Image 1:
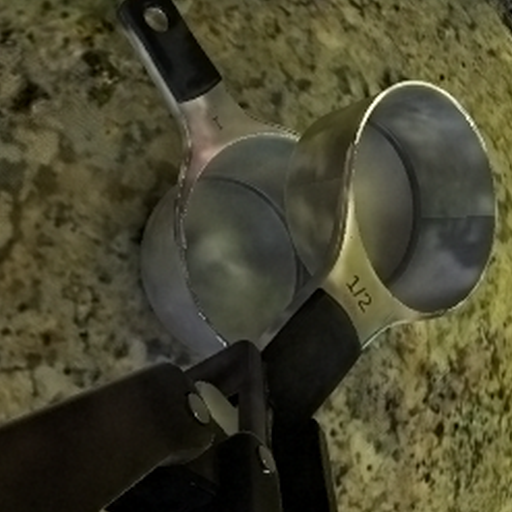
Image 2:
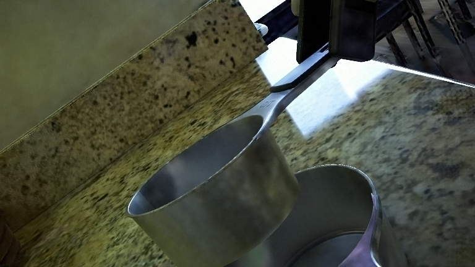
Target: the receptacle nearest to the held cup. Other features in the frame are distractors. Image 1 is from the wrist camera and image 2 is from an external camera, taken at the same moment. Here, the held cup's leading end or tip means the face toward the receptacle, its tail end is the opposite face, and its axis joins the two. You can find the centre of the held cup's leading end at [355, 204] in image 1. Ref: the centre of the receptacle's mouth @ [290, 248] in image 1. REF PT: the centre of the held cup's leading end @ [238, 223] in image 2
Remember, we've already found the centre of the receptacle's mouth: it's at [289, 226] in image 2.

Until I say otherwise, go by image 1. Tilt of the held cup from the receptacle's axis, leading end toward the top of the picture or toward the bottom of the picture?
Up

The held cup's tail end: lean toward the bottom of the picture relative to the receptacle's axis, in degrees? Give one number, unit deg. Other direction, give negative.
8

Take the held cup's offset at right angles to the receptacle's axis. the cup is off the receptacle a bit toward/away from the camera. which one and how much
away, 16.5 mm

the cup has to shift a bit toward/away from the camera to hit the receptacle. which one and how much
toward, 16.5 mm
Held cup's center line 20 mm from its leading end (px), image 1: [399, 200]
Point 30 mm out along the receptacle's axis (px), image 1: [346, 234]
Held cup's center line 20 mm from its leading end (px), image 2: [213, 188]
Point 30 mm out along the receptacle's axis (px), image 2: [256, 180]
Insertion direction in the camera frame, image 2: [0.54, 0.76, 0.36]
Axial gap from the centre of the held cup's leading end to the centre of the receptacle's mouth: 21.0 mm
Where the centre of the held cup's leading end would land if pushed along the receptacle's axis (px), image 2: [263, 254]
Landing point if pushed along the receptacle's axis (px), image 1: [317, 215]

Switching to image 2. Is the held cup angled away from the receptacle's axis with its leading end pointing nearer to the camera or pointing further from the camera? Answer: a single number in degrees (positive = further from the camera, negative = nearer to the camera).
-8

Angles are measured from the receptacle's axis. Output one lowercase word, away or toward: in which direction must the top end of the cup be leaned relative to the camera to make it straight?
toward
